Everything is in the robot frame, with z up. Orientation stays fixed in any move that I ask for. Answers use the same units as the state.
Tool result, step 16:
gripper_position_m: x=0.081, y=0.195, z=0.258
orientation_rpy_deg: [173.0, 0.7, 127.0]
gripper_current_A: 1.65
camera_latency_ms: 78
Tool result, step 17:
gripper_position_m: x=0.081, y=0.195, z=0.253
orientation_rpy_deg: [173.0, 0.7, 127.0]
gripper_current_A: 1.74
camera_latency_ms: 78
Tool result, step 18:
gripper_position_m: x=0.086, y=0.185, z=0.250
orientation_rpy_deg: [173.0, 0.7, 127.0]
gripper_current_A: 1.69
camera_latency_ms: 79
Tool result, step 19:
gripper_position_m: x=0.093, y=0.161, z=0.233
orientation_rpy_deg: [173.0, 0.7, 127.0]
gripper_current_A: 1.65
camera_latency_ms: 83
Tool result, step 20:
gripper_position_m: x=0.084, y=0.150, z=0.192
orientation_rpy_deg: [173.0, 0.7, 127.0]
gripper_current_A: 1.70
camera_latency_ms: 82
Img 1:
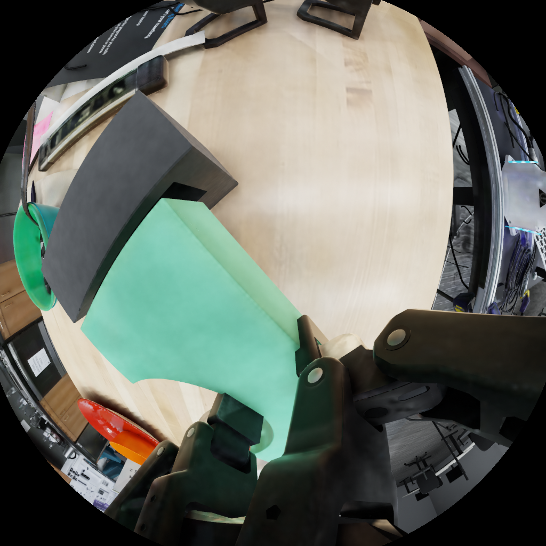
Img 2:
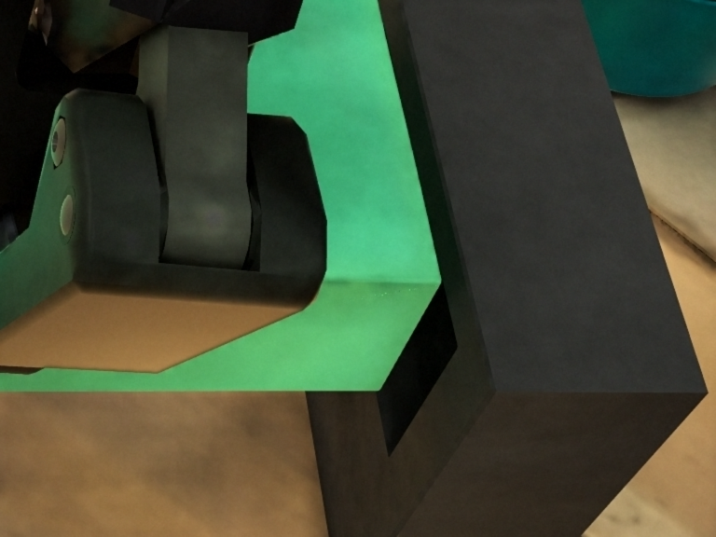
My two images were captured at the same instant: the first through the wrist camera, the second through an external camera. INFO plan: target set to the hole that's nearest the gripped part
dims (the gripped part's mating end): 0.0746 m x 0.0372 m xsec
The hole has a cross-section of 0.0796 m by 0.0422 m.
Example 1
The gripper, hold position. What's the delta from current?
x=0.000, y=0.000, z=0.000
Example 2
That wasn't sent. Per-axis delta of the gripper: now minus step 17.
x=0.003, y=-0.045, z=-0.061
